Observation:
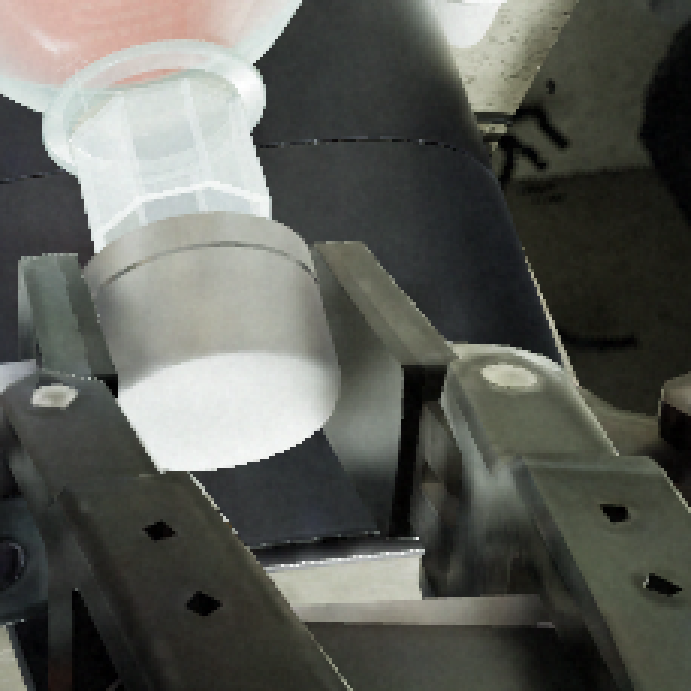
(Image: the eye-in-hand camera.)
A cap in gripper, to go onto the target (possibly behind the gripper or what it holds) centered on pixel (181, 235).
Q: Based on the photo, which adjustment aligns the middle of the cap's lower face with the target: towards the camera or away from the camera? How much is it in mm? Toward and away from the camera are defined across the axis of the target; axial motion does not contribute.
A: 3 mm away
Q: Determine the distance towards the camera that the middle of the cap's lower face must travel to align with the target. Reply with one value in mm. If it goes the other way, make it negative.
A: -3
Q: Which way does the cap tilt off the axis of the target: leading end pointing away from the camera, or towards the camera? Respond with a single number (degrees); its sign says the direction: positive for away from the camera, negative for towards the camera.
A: 6
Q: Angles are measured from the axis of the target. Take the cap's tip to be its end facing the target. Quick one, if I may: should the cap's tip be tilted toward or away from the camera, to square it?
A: Toward
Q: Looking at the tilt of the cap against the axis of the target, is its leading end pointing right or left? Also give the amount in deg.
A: 1° right
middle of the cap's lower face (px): (191, 282)
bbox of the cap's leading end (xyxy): [73, 209, 309, 346]
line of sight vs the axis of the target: 59°
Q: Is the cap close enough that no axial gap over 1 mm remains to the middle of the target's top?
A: no
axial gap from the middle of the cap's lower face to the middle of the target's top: 9 mm
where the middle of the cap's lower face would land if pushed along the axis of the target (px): (177, 225)
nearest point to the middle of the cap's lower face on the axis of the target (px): (195, 292)
